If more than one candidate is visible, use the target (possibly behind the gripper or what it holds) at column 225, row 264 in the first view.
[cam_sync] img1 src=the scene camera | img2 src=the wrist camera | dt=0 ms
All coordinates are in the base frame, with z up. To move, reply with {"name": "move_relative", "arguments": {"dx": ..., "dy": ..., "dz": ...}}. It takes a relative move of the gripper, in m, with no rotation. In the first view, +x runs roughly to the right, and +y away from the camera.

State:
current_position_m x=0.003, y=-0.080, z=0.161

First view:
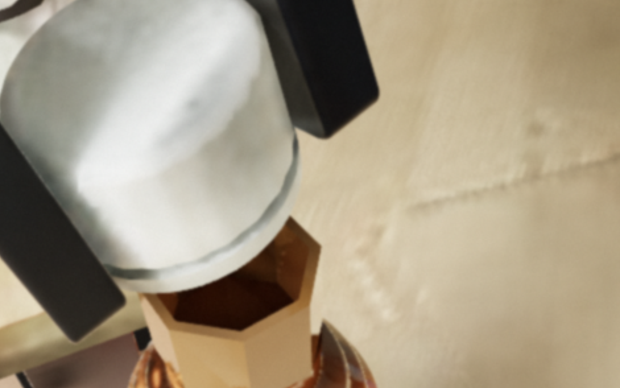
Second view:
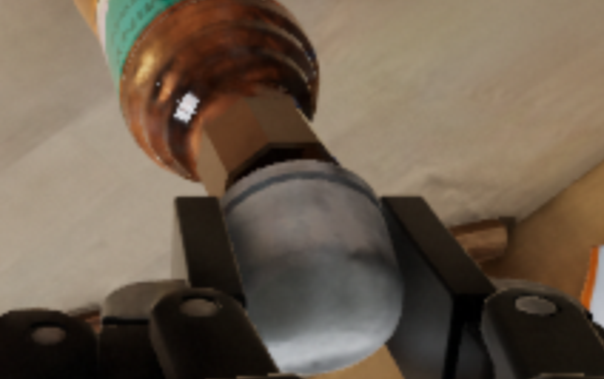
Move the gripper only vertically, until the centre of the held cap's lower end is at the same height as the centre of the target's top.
{"name": "move_relative", "arguments": {"dx": 0.000, "dy": 0.000, "dz": -0.015}}
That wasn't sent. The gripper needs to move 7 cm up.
{"name": "move_relative", "arguments": {"dx": 0.000, "dy": 0.000, "dz": 0.070}}
